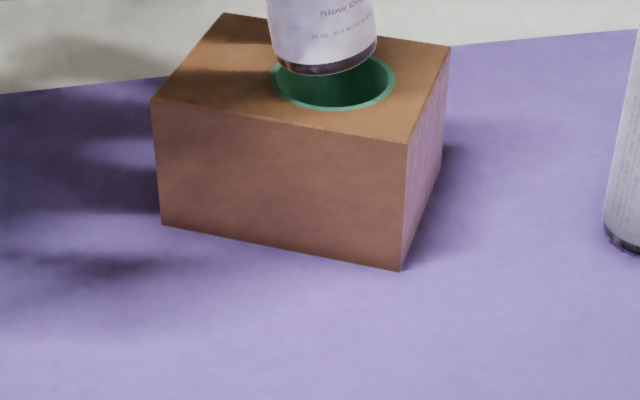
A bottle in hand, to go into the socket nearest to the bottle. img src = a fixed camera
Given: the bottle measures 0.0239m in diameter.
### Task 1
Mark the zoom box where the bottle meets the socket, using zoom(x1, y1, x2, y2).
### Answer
zoom(240, 0, 450, 210)
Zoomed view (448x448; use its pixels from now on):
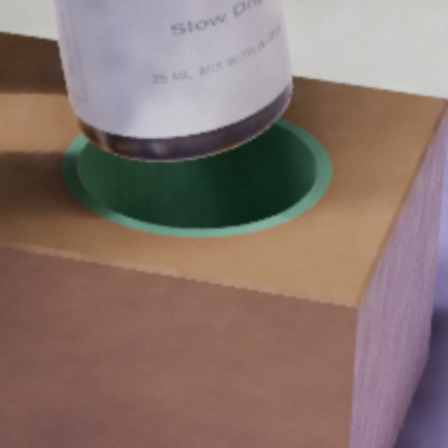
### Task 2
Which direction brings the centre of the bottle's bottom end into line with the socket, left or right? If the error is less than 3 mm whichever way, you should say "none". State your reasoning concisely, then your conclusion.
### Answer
Bottom at [185, 111], socket at [197, 166]
Gap along the axis ≈ 8.4 mm
Pushed straight in, it lands at [184, 180]
Its miss has a component of 12.6 px left
Scale that way ≈ 9.11 px/mm
Offset = 12.6 / 9.11 = 1.4 mm
=> none
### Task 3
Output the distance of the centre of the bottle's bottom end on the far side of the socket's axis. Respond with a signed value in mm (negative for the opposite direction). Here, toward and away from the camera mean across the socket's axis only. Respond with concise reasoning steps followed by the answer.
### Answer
Bottom at [185, 111], socket at [197, 166]
Gap along the axis ≈ 8.4 mm
Pushed straight in, it lands at [184, 180]
Its miss has a component of 14.0 px towards the camera
Scale that way ≈ 4.6 px/mm
Offset = 14.0 / 4.6 = 3.0 mm
=> -3.0
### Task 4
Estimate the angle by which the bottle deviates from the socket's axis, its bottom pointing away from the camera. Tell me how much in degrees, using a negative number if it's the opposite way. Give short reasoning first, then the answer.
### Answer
If it were straight, the bottle would be seen about 61° from end-on
It's seen about 61° from end-on
Its back end leans 61 - 61 = 0°
=> 0
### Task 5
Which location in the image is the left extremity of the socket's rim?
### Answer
[77, 164]
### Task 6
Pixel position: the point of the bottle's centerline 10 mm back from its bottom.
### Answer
[171, 28]
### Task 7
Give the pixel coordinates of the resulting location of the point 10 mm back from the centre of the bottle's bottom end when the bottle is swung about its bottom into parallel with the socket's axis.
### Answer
[186, 27]
